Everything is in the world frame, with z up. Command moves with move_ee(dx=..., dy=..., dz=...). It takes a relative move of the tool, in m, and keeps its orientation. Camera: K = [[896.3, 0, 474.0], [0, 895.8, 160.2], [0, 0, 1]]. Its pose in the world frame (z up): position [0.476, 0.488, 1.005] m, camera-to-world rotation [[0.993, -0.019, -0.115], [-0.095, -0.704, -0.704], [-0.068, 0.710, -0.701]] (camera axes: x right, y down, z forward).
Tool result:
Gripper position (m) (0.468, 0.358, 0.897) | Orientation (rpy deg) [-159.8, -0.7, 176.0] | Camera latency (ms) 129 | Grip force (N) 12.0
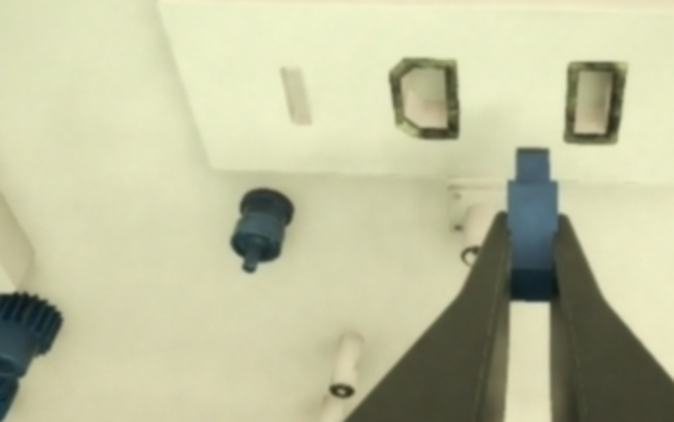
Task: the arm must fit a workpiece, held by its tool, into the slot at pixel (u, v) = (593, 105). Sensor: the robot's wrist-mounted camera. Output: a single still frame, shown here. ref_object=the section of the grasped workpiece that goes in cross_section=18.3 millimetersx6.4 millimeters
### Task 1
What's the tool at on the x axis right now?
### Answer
0.468 m
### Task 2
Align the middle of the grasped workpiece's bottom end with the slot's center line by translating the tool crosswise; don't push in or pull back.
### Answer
move_ee(dx=0.013, dy=-0.003, dz=0.000)
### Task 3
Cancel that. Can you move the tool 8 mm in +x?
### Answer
move_ee(dx=0.008, dy=0.000, dz=0.000)
